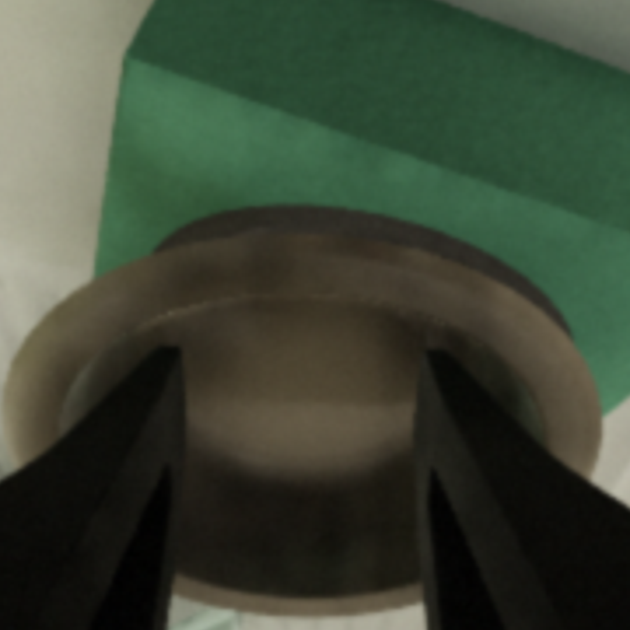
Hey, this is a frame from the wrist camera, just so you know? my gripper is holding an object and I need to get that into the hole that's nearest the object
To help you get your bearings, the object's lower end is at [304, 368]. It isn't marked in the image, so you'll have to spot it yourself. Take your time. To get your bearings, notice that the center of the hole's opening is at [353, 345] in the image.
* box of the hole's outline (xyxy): [167, 225, 548, 433]
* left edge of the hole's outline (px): [166, 297]
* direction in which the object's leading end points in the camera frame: [0.05, -0.48, 0.88]
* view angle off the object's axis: 46 deg
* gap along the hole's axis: 10 mm
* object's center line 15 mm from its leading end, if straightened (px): [275, 473]
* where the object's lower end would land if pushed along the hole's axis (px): [321, 305]
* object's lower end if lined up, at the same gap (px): [338, 406]

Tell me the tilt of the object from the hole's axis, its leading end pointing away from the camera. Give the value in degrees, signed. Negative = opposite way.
+17

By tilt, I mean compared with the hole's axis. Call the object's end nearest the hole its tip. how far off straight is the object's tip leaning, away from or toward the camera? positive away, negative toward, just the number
+17°

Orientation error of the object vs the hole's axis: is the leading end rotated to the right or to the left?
left

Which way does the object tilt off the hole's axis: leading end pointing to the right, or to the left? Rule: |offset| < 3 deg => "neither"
left

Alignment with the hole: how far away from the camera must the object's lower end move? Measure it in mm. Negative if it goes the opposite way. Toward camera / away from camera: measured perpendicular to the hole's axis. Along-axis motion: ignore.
+9

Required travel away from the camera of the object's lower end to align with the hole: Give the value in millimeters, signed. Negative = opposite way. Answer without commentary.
+9
